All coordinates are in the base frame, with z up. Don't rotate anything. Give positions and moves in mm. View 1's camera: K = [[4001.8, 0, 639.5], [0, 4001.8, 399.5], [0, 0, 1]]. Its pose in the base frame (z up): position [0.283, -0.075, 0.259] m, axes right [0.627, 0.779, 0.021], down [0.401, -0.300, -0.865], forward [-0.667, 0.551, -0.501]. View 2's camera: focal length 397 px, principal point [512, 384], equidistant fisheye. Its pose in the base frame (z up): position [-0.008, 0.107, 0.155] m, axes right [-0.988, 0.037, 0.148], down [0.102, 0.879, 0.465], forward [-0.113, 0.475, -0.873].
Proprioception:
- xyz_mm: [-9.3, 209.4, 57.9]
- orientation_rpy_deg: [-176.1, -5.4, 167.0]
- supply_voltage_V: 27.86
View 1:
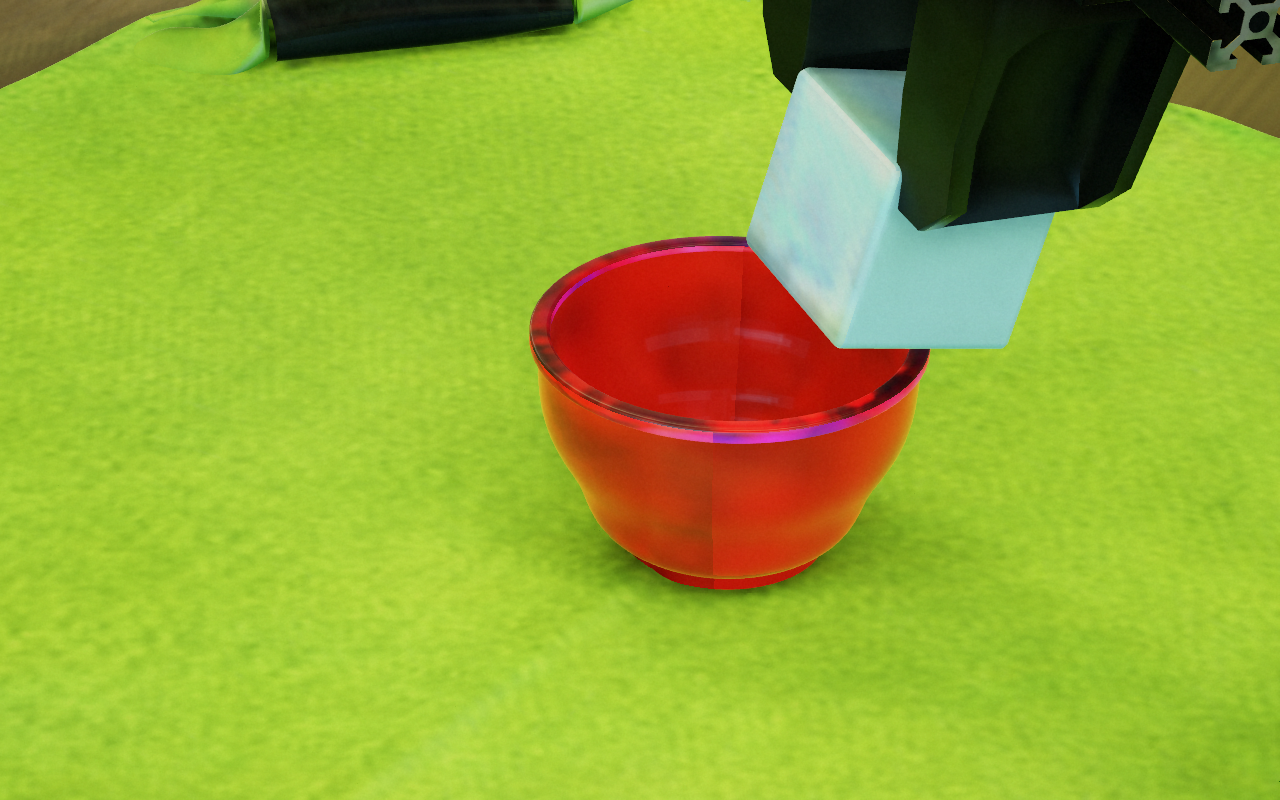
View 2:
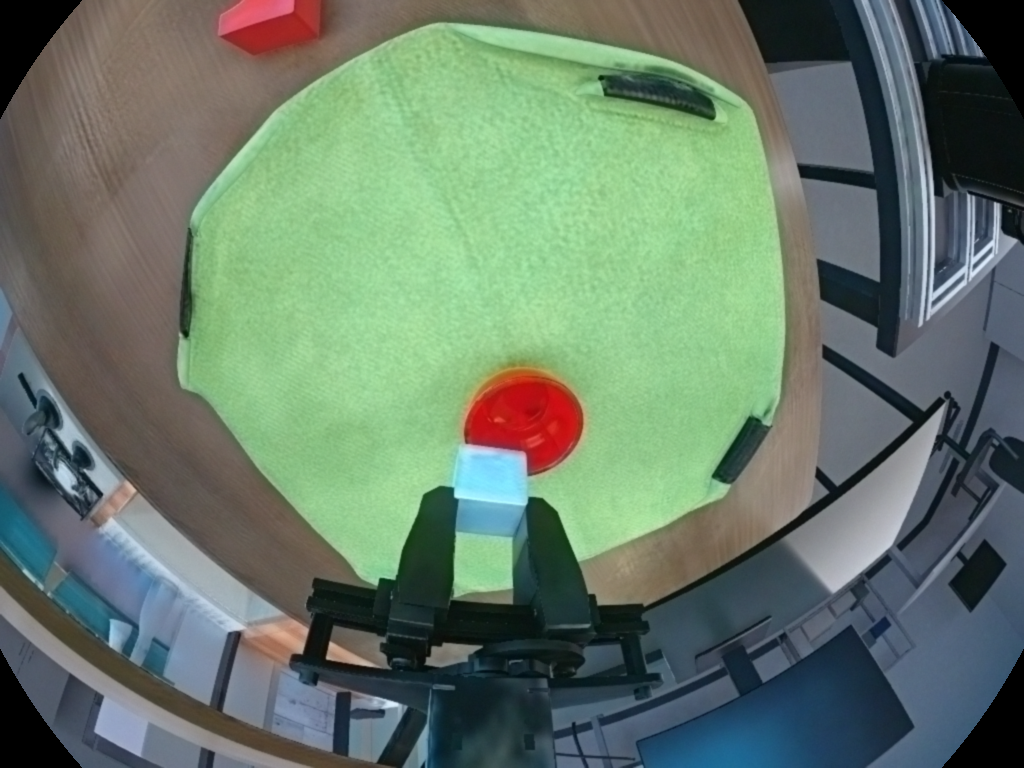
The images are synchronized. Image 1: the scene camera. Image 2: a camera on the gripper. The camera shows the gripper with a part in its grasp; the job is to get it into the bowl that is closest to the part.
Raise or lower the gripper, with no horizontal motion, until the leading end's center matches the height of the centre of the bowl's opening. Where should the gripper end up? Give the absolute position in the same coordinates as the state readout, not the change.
[-9.3, 209.4, 49.3]

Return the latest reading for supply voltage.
27.86 V
